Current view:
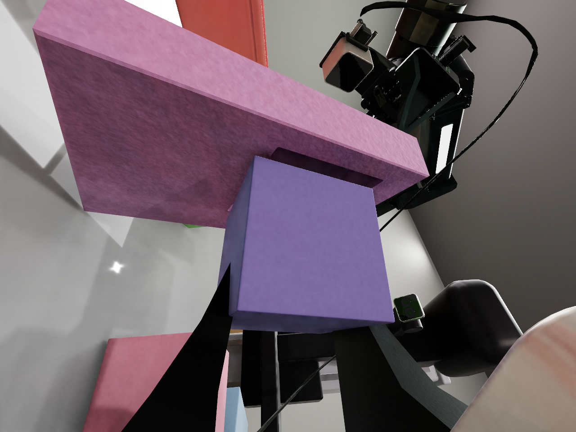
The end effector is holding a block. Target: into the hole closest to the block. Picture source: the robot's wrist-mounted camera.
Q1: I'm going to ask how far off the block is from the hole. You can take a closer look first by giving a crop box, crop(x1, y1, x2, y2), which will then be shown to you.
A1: crop(110, 60, 460, 410)
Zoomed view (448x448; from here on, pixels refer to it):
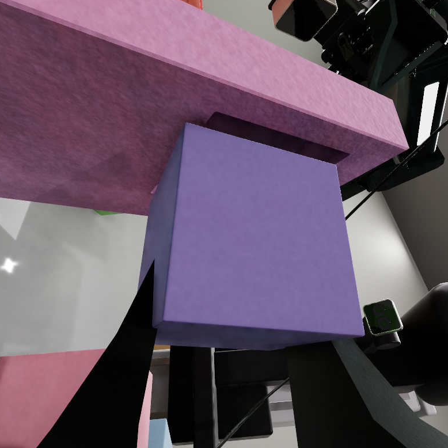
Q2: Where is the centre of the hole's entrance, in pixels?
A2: (245, 175)
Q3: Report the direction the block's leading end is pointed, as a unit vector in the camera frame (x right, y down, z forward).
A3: [0.02, -0.87, 0.48]
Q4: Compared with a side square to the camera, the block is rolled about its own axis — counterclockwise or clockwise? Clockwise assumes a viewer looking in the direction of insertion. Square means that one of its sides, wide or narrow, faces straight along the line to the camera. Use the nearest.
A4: Clockwise
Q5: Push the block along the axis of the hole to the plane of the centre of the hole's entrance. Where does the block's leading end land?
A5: (233, 171)
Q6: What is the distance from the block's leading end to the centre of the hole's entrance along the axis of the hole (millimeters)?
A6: 7.2 mm
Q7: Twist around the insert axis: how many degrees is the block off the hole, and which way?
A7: 8°, counterclockwise
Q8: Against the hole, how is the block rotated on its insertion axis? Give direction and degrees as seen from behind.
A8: Anticlockwise 8°
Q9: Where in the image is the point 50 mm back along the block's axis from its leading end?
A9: (234, 310)
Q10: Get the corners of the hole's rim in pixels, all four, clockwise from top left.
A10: (215, 111), (353, 154), (262, 211), (150, 193)
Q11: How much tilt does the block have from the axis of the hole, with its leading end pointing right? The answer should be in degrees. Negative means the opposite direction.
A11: 5
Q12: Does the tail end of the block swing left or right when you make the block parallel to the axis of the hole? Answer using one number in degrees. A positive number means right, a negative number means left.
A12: 5
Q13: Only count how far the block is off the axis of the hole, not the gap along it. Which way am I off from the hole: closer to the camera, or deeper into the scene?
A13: Closer to the camera.
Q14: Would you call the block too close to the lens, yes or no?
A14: Yes
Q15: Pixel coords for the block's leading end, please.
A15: (235, 186)
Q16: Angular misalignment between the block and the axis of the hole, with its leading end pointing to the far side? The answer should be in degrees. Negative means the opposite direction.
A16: 5
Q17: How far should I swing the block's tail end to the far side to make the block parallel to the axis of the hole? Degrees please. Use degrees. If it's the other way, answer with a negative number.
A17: 5
